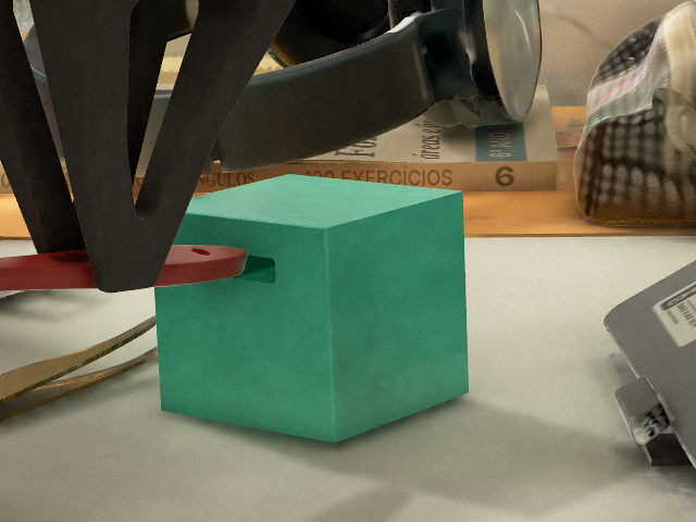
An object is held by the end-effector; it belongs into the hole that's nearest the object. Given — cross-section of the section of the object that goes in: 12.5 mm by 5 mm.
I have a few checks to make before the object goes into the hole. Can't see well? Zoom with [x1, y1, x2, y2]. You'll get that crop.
[160, 190, 310, 340]
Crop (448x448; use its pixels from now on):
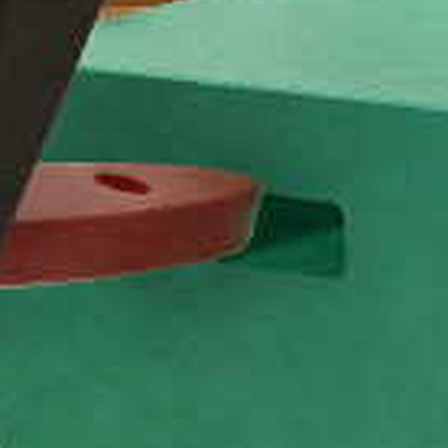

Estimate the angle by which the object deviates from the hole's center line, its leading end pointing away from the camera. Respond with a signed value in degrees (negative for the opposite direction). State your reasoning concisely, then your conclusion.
If it were straight, the object would be seen about 43° from end-on
It's seen about 41° from end-on
Its tail end leans 43 - 41 = 2° toward the camera, so its leading end points away from the camera
Answer: 2

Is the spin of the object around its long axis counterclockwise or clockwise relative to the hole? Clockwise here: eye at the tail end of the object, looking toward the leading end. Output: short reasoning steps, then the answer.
Across its leading end, its midline runs from [239, 241] to [255, 176]
Matched to the hole, that would run from [245, 243] to [249, 174]
So it's rolled about 14° clockwise
Answer: Clockwise

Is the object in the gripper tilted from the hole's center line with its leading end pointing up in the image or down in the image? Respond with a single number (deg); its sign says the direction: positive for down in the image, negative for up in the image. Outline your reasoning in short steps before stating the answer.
Leading end at [247, 208]
20 mm back along its center line: [61, 220]
If it were straight, that would be at [60, 260]
The difference has a component of 38.3 px up in the image
At about 14.24 px/mm, that's 38.3 / 14.24 = 2.7 mm
Its tail end leans asin(2.7 / 20) = 8° that way, so its leading end points down in the image
Answer: 8
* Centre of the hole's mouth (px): [276, 233]
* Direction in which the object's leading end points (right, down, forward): [0.62, -0.04, 0.78]
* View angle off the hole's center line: 43°
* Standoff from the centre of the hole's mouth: 2.6 mm
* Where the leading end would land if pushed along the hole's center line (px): [270, 202]
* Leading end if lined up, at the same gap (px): [253, 239]
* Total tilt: 8°
